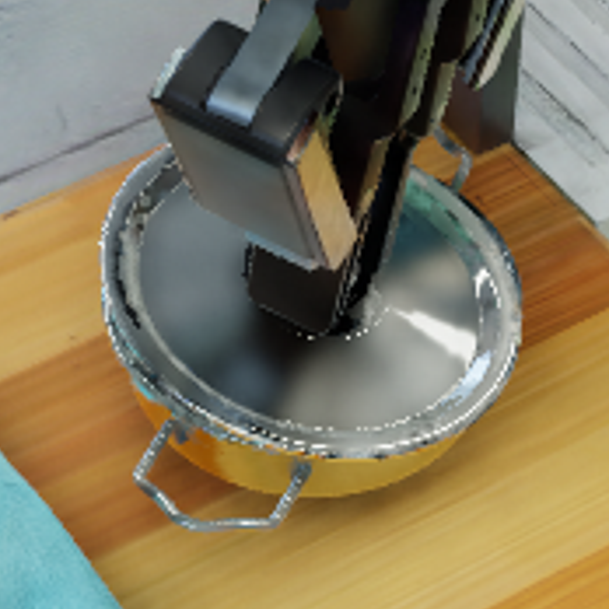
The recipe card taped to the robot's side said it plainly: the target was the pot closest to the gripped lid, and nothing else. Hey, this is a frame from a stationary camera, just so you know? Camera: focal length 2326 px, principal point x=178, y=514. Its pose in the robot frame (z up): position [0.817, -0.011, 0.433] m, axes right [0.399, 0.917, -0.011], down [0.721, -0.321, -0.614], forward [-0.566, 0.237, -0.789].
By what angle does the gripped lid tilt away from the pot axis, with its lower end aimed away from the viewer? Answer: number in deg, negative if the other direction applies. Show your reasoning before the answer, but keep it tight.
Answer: Lower end at x=310, y=290
10 mm back along its center line: x=321, y=262
If it were straight, that would be at x=311, y=260
The difference has a component of 1.0 px toward the viewer
At about 3.2 px/mm, that's 1.0 / 3.2 = 0.3 mm
Its upper end leans asin(0.3 / 10) = 2° that way, so its lower end points away from the viewer
Answer: 2
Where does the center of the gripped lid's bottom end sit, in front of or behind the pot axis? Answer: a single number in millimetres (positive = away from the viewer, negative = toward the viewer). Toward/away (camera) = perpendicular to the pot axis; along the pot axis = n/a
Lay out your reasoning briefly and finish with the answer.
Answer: Lower end at x=310, y=290, pot at x=311, y=289
Gap along the axis ≈ 11.4 mm
Pushed straight on, it lands at x=308, y=324
Its miss has a component of 34.9 px toward the viewer
Scale that way ≈ 3.13 px/mm
Offset = 34.9 / 3.13 = 11.2 mm
Answer: -11.2
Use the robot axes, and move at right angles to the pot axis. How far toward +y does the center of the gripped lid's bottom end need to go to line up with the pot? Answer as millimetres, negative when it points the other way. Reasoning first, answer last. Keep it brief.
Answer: Move to the right ≈ 0.4 mm, along [0.46, 0.89, 0.00]
Move away from the viewer ≈ 11.2 mm, along [-0.89, 0.46, 0.00]
y: 0.4 × 0.89 + 11.2 × 0.46 = 5.5 mm
Answer: 5.5
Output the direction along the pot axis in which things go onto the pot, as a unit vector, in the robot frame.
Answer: [0.00, 0.00, -1.00]
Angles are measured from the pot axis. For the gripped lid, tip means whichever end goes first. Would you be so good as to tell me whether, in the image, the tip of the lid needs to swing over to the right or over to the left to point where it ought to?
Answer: It needs to swing 13° over to the right.
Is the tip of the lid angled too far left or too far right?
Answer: Too far left
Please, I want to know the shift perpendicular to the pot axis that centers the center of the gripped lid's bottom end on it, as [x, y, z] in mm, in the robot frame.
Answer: [-9.7, 5.6, 0.0]
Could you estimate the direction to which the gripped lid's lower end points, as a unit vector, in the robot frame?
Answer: [-0.13, -0.19, -0.97]
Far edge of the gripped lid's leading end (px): x=317, y=157
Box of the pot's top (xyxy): [100, 144, 523, 452]
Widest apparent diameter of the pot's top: 423 px
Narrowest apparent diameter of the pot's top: 306 px
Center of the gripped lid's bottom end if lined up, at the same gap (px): x=313, y=255
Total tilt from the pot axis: 13°
